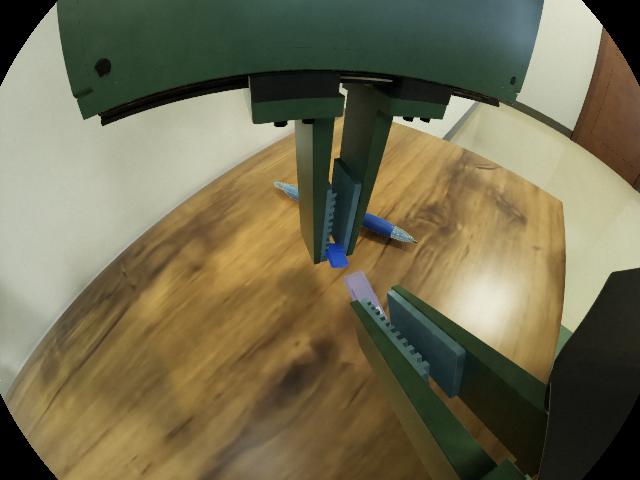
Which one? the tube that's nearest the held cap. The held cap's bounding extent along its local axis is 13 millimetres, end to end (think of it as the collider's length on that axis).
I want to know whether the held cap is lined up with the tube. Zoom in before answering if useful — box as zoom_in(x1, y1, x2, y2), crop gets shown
zoom_in(290, 200, 390, 300)
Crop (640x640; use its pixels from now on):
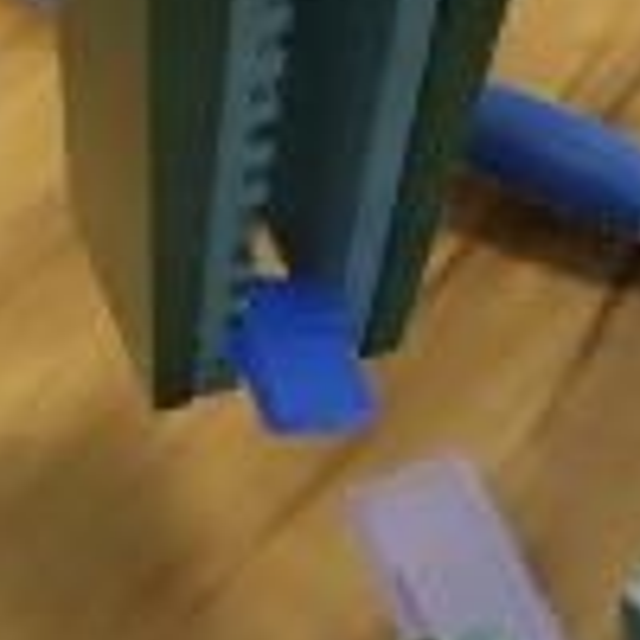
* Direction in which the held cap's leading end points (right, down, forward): [0.32, 0.78, -0.53]
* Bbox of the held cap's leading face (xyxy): [263, 407, 381, 437]
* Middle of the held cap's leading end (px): [323, 422]

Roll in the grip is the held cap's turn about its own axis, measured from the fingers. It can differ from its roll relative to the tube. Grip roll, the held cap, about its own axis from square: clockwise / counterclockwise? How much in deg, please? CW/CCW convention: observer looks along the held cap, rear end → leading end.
Counterclockwise, 21°
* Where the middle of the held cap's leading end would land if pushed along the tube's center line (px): [339, 455]
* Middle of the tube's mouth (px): [403, 481]

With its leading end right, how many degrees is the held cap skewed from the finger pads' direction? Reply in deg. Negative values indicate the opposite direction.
0

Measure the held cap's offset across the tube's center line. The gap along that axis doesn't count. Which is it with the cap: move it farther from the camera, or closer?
Move it farther from the camera, 8.5 mm.

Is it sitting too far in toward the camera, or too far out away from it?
Too far in toward the camera
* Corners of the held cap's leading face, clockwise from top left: [285, 412], [381, 407], [359, 431], [263, 437]

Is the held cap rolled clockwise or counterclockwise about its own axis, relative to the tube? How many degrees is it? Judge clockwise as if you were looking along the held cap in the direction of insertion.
Counterclockwise, 29°

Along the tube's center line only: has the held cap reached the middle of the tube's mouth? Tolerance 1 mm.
No

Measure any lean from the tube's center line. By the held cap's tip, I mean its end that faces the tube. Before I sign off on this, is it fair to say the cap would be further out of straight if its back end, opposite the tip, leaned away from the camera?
No

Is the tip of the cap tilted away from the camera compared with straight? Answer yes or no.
yes
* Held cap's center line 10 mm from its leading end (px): [279, 318]
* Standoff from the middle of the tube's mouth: 3.3 mm
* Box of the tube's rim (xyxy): [348, 450, 458, 511]
